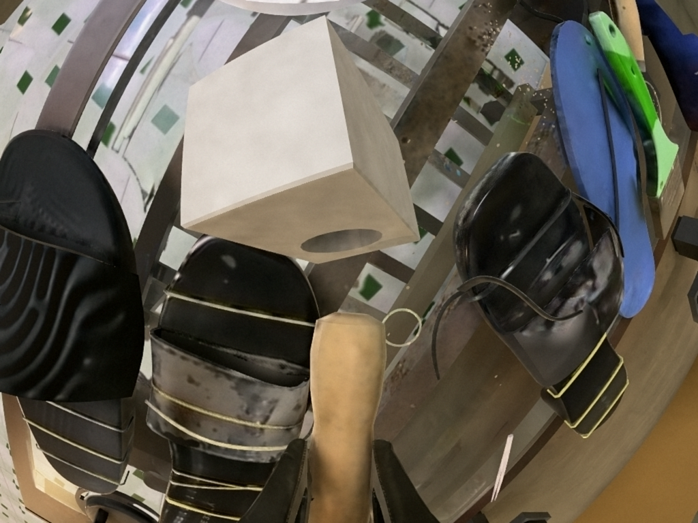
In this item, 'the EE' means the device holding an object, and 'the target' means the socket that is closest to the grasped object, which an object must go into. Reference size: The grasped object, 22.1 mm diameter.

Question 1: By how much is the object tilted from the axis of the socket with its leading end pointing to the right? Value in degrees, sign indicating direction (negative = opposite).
12.3
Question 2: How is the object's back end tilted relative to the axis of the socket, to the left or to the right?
left
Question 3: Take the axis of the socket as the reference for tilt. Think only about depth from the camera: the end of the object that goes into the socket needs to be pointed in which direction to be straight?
Away from the camera
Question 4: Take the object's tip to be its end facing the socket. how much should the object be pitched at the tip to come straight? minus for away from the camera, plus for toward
-5.0°
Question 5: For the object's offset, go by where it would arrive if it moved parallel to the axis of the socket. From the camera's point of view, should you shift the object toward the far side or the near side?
The near side
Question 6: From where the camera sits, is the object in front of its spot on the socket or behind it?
behind
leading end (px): (351, 313)
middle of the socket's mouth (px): (341, 242)
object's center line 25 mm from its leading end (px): (345, 395)
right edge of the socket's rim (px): (382, 236)
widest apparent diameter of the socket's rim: 83 px
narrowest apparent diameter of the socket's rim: 21 px
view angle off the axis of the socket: 75.6 degrees
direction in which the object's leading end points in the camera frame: [0.06, -0.99, 0.10]
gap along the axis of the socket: 20.6 mm
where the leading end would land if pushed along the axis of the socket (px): (341, 245)
